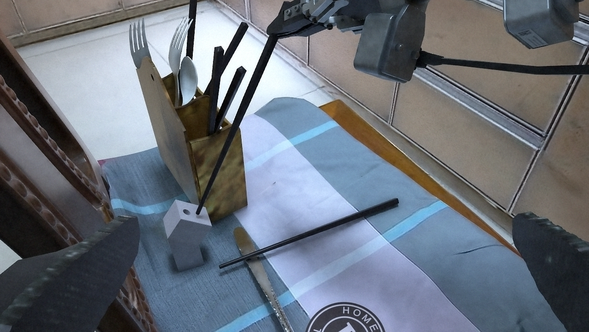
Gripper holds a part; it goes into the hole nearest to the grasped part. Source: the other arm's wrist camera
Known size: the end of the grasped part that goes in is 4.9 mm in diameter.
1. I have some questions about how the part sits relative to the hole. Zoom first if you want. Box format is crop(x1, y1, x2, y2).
crop(140, 150, 240, 250)
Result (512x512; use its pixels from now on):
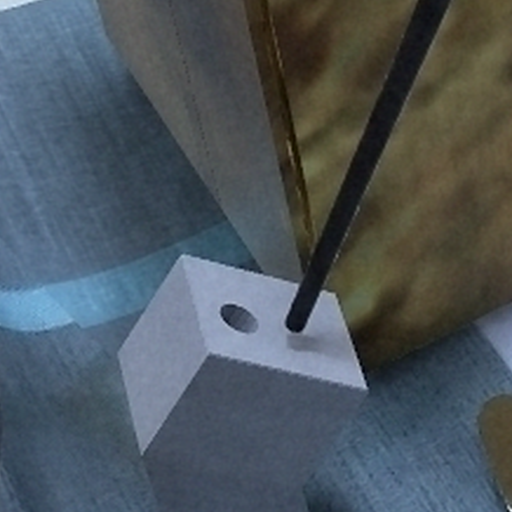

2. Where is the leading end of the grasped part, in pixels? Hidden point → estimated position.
(293, 327)

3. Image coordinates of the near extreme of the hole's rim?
(232, 328)

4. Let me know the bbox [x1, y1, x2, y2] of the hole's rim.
[220, 303, 258, 333]

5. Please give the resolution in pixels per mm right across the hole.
4.7

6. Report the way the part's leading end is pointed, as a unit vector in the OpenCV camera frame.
[-0.42, 0.84, 0.35]

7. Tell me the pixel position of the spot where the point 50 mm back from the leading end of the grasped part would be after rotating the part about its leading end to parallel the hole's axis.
(410, 154)

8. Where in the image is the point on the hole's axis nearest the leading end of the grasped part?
(247, 305)

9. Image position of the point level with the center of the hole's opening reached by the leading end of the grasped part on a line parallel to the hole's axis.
(284, 340)

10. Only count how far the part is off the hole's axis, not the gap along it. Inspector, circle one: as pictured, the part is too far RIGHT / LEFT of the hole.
Right

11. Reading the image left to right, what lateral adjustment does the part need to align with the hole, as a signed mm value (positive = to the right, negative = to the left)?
-11 mm

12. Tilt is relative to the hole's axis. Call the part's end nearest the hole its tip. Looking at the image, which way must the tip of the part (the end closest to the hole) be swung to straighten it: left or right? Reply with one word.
left

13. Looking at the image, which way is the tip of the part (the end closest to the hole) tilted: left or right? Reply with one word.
right

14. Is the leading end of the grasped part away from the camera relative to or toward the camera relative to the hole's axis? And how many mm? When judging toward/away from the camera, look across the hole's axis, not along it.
Away, 2 mm
